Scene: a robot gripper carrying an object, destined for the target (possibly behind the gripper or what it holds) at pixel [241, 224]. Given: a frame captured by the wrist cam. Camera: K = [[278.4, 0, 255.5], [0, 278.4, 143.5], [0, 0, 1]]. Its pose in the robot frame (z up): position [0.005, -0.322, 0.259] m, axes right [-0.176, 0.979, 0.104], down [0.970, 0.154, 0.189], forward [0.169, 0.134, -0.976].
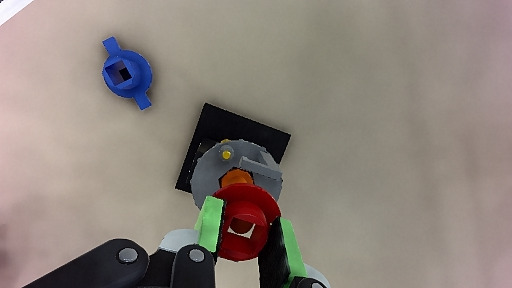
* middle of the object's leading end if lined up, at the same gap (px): (241, 224)
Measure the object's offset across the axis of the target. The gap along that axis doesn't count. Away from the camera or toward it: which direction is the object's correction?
Away from the camera.
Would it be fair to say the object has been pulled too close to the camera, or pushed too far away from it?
pulled
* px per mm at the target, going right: 2.0
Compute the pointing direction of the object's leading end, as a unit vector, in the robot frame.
[0.01, 0.00, -1.00]
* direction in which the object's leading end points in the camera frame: [-0.11, -0.18, 0.98]
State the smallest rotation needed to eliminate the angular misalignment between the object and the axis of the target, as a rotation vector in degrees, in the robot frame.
[0, 0, 0]
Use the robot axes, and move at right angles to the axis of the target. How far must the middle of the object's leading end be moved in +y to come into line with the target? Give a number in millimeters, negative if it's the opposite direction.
+0.8
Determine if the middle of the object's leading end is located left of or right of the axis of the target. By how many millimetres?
left, 0.2 mm
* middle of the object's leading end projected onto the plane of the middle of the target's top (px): (241, 220)
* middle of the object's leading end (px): (241, 220)
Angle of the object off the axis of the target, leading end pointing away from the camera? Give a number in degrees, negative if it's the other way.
0
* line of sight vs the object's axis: 26 degrees
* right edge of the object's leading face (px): (280, 215)
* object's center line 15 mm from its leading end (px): (242, 235)
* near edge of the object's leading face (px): (236, 182)
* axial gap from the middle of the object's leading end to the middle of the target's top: 0.4 mm
